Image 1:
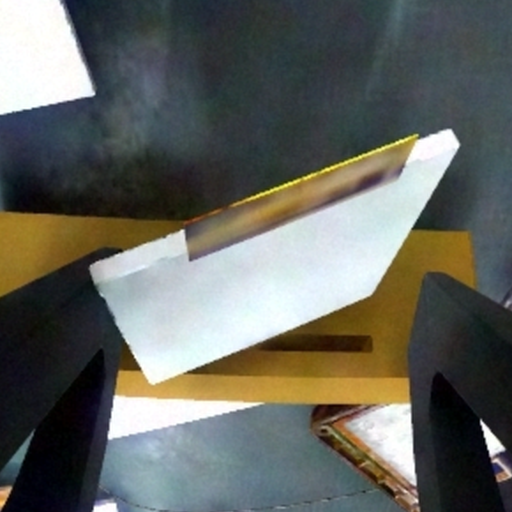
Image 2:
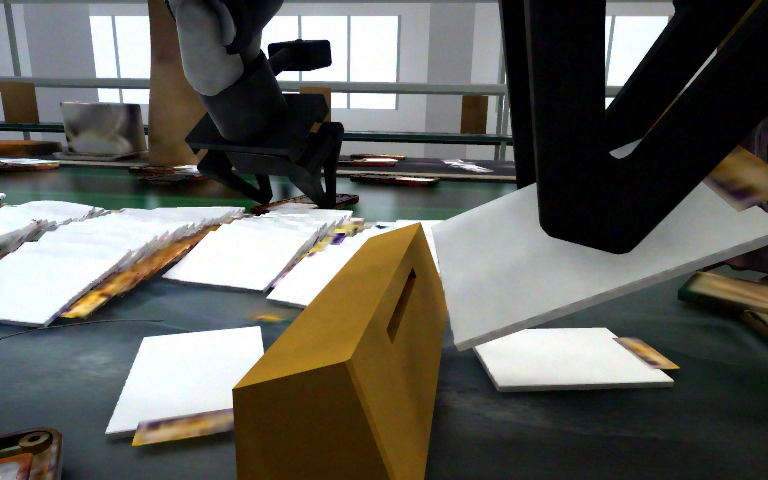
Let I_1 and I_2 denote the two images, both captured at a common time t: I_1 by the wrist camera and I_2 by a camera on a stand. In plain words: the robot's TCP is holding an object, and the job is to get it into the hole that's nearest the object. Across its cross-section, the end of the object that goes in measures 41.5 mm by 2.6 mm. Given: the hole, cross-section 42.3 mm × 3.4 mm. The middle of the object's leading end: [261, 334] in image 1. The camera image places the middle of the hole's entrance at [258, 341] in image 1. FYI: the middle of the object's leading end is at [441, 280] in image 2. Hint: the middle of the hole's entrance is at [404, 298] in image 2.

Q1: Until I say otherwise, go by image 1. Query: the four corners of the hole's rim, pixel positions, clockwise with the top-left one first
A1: [143, 328], [372, 335], [373, 352], [142, 345]
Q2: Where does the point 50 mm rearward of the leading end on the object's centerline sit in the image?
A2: [285, 233]
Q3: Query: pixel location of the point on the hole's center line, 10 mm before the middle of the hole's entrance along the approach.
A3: [262, 323]
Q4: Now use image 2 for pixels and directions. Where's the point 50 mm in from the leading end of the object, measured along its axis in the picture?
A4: [671, 191]
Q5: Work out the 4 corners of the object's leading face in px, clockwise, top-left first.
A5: [430, 225], [434, 232], [456, 354], [451, 346]
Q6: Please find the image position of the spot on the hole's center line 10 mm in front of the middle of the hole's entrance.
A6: [445, 287]
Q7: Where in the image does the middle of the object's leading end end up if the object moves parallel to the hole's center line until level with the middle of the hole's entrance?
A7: [401, 291]
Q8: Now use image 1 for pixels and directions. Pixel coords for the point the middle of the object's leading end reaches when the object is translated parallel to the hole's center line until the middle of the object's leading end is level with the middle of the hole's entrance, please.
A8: [258, 351]
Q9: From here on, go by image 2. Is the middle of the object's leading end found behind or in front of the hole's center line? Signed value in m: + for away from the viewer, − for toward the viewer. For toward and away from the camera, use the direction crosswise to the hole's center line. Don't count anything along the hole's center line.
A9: 0.000
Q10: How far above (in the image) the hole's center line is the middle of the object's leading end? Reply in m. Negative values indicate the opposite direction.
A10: 0.002
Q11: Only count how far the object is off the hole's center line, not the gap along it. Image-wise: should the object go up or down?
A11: Down
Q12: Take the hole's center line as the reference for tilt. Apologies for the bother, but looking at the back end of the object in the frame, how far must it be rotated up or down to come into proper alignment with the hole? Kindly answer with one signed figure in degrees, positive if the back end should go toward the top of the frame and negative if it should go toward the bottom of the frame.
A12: -6°
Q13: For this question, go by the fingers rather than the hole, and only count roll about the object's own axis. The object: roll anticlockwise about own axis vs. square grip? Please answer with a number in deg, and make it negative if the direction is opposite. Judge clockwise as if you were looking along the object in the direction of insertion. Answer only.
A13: 27
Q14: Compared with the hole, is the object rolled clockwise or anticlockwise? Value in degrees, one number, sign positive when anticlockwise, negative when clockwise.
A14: 24
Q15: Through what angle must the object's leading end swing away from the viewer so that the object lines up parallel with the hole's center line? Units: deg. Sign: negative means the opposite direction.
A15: -1
